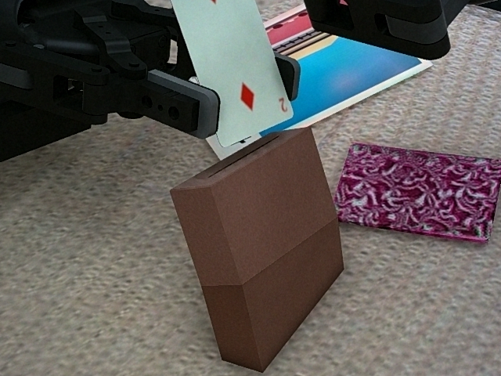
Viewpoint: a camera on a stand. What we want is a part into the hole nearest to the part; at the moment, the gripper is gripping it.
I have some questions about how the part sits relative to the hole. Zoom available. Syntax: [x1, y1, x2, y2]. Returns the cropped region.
[160, 0, 410, 250]
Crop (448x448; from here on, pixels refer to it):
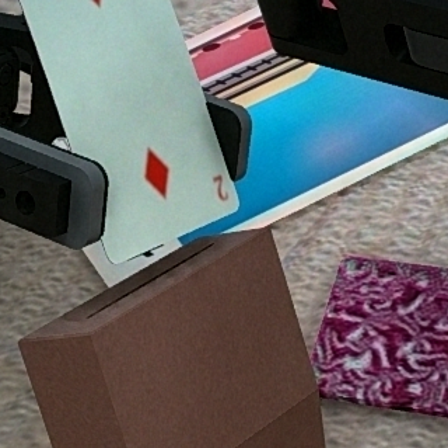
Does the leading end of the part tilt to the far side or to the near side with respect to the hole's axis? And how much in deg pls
7° to the near side
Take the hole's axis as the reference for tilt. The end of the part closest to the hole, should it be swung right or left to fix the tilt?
It should be swung left.
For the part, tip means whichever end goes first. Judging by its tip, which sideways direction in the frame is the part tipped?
Right
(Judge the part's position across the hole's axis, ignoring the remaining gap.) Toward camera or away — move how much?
10.6 mm away from the camera.
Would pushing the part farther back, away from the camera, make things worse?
No
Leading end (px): (178, 236)
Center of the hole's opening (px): (152, 279)
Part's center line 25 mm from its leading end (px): (146, 145)
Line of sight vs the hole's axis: 78°
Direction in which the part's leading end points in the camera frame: [0.33, 0.94, 0.11]
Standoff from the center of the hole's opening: 11.0 mm
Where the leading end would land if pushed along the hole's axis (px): (190, 276)
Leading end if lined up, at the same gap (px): (140, 241)
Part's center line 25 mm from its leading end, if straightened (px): (150, 145)
